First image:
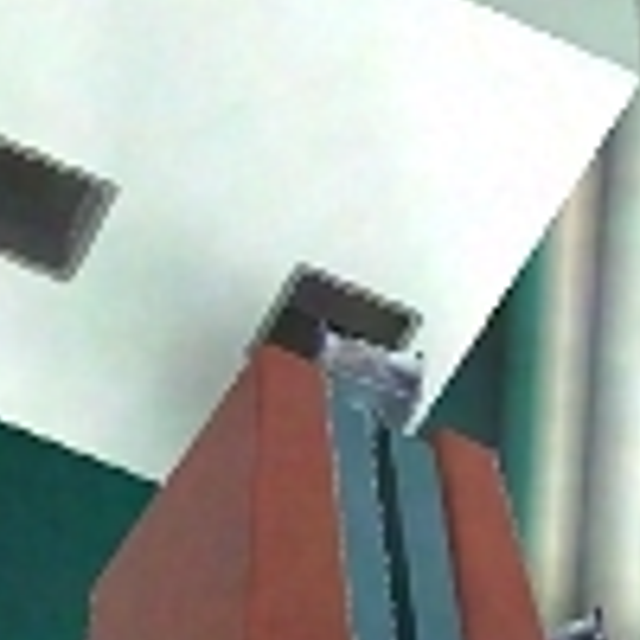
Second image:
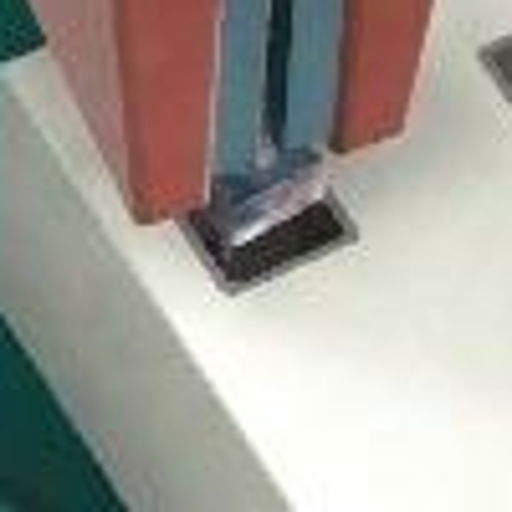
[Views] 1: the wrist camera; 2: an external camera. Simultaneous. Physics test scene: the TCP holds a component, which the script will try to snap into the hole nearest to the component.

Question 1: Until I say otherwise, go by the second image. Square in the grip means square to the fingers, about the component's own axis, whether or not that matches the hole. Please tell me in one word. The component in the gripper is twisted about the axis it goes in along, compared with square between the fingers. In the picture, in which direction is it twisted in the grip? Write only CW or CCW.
CCW
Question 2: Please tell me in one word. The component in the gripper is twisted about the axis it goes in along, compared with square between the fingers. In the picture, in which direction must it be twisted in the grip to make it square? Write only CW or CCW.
CW
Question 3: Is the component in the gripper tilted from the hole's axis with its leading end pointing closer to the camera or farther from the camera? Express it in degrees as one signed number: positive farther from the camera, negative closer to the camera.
-2
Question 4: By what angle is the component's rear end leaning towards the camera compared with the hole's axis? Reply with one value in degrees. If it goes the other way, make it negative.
-2
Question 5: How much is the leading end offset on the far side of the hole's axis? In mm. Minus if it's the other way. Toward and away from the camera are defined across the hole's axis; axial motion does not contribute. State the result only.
-1.5
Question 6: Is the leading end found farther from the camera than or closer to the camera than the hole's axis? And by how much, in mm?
1.5 mm closer
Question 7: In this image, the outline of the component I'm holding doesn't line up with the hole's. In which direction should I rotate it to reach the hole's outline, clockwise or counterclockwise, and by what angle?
Clockwise, 5°.
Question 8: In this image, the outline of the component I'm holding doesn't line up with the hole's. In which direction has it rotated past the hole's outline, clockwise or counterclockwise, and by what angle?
Counterclockwise, 5°.
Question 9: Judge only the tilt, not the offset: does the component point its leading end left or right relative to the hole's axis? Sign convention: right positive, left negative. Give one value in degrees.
2
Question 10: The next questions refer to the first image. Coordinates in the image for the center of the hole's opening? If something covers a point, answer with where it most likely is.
(333, 336)
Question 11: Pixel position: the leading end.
(357, 365)
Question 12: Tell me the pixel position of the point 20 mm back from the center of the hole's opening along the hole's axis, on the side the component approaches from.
(318, 546)
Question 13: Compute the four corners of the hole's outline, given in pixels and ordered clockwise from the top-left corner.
(303, 272), (413, 318), (363, 398), (255, 353)
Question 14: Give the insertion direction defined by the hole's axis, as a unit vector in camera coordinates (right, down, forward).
[0.07, -0.58, 0.81]
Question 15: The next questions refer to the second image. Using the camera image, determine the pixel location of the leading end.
(248, 202)
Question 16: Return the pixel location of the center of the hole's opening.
(259, 214)
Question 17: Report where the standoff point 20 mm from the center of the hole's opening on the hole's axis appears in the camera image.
(272, 6)
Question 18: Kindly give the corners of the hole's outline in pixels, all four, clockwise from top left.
(170, 195), (286, 143), (348, 234), (231, 286)
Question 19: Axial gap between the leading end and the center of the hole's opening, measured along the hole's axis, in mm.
3.3 mm
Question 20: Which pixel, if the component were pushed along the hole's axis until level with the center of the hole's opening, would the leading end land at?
(246, 236)
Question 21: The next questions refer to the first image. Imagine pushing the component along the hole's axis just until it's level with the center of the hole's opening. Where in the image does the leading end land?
(359, 333)
